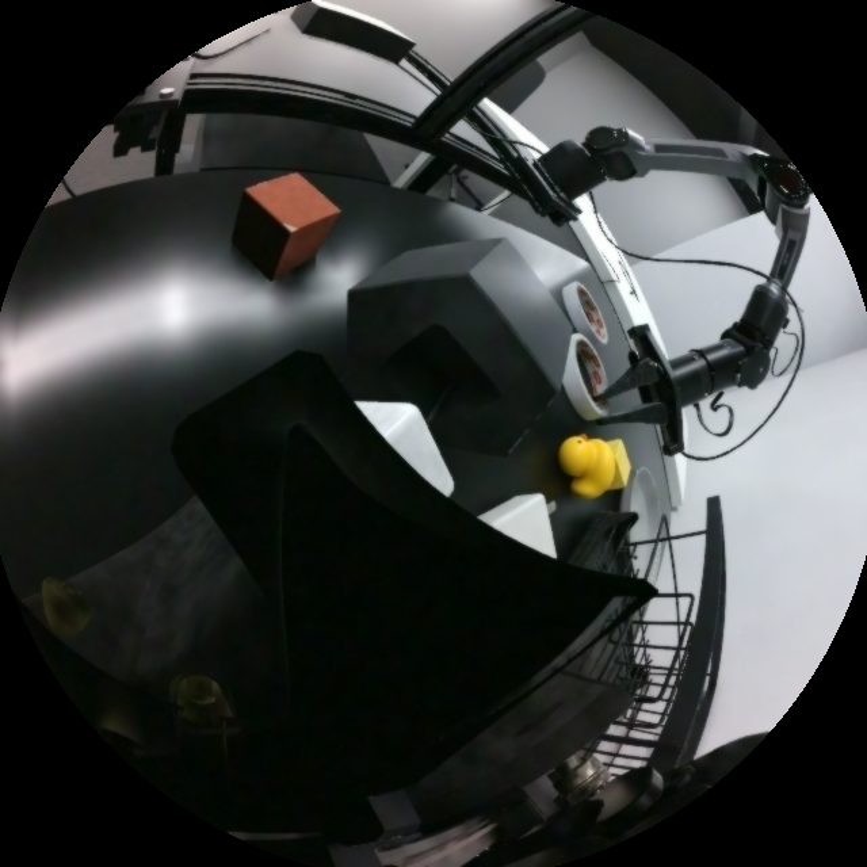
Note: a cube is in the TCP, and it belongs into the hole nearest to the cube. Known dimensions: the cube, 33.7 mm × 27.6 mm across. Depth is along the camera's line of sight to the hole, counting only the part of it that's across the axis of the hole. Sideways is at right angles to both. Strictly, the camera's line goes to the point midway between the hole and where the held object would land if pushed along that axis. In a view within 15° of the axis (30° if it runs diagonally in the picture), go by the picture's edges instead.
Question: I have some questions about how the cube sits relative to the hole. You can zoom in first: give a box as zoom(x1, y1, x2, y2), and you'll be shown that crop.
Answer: zoom(240, 240, 570, 570)
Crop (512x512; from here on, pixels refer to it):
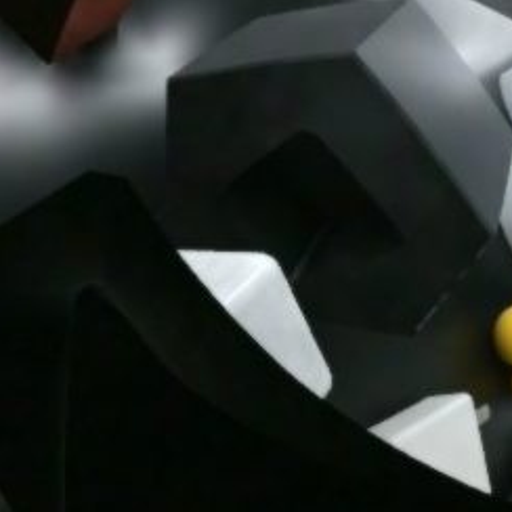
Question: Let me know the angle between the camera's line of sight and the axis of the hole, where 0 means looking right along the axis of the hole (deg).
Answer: 49
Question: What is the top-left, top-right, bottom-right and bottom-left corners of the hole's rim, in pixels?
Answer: x=208, y=200, x=306, y=123, x=410, y=243, x=295, y=287
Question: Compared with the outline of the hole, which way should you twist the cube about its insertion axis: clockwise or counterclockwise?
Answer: Twist it counterclockwise.
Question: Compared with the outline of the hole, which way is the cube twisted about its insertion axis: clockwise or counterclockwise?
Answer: It's twisted clockwise.
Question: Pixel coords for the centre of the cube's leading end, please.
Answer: x=240, y=309
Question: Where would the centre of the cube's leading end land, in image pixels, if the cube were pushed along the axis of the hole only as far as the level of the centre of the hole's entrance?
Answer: x=300, y=220
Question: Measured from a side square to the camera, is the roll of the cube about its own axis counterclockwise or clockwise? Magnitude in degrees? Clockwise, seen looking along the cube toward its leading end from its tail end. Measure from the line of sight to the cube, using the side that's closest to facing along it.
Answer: 33 degrees clockwise
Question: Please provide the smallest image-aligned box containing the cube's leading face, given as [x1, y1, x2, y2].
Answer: [153, 245, 340, 381]
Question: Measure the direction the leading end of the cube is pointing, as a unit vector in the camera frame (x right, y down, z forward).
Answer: [0.56, -0.63, 0.54]
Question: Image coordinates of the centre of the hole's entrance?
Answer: x=300, y=218
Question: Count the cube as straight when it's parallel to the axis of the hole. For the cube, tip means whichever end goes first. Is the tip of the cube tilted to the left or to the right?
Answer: The tip is tilted to the right.
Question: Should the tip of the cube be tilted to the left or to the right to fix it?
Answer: The tip should be tilted to the left.
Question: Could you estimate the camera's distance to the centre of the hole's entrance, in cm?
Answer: 9.7 cm
